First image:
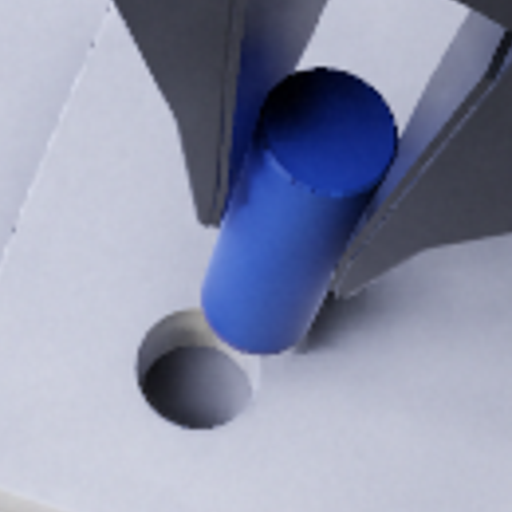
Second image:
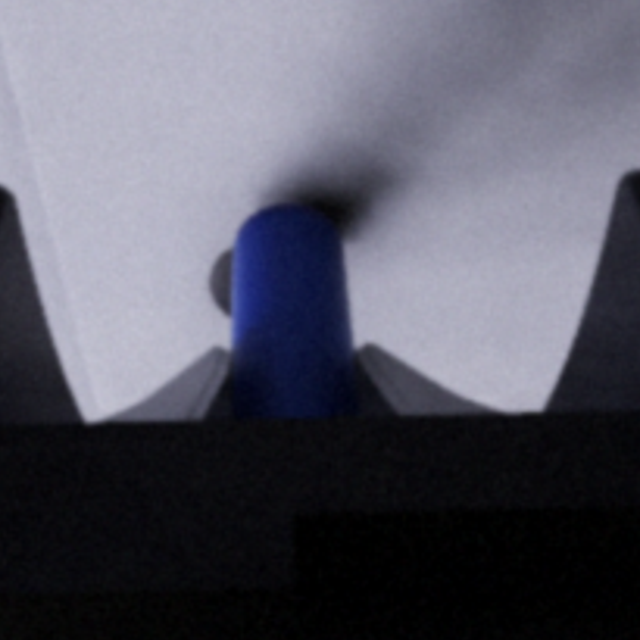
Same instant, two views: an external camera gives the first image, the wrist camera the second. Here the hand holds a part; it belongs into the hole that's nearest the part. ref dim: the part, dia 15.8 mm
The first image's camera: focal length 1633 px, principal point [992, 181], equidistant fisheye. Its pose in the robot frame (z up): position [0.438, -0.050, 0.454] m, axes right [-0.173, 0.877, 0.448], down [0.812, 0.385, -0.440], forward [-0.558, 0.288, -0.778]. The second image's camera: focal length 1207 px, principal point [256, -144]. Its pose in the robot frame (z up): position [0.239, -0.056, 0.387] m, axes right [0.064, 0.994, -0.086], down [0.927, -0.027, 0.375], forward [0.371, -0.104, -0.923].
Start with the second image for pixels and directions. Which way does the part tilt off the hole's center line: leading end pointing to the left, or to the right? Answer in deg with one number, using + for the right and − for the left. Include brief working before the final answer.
Leading end at [288, 247]
30 mm back along its center line: [295, 406]
If it were straight, that would be at [272, 414]
The difference has a component of 21.1 px to the right
At about 8.31 px/mm, that's 21.1 / 8.31 = 2.5 mm
Its back end leans asin(2.5 / 30) = 5° that way, so its leading end points to the left
Answer: -5

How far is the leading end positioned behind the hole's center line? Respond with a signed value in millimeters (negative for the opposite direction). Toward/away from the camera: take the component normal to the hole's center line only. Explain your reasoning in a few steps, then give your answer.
The second image: leading end at [288, 247], hole at [265, 286]
The first image: leading end at [257, 301], hole at [198, 368]
Let g be the gap along the axis, d the offset away from the second image's camera, and s the offset to the right in the second image
s ≈ 2.8 mm
In the second image it looks -5.6 mm out along the axis: 0.67 g + 0.74 d - 0.01 s = -5.6
In the first image it looks 9.4 mm out along the axis: 0.34 g - 0.83 d - 0.44 s = 9.4
Solving: g = 4.0 mm, d = -11.2 mm
Answer: -11.2

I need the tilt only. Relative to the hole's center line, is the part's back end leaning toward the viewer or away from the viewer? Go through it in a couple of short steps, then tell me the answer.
If it were straight, the part would be seen about 40° from end-on
It's seen about 37° from end-on
Its back end leans 40 - 37 = 3° toward the viewer, so its leading end points away from the viewer
Answer: Toward
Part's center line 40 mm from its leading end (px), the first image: [313, 166]
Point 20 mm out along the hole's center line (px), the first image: [201, 311]
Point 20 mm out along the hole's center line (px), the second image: [253, 390]
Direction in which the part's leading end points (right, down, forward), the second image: [0.00, -0.33, 0.94]
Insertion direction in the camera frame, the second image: [0.09, -0.38, 0.92]
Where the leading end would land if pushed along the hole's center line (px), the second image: [289, 229]
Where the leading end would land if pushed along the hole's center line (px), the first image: [255, 312]

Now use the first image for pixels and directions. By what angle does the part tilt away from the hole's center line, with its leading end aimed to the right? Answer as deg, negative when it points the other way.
-6
